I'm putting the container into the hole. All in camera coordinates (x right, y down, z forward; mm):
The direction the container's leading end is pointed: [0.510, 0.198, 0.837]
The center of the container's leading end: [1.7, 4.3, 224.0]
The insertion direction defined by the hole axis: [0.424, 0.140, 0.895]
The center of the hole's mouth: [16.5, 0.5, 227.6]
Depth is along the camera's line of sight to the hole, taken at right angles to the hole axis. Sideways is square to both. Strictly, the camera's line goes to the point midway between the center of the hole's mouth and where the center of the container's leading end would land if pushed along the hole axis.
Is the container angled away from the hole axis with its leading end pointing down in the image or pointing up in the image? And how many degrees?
2° down
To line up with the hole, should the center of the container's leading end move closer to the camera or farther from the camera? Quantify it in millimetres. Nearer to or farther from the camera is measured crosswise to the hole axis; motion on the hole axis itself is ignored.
10 mm closer
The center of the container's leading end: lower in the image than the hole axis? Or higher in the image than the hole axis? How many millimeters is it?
8 mm lower
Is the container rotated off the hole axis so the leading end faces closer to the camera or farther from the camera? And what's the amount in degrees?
7° closer
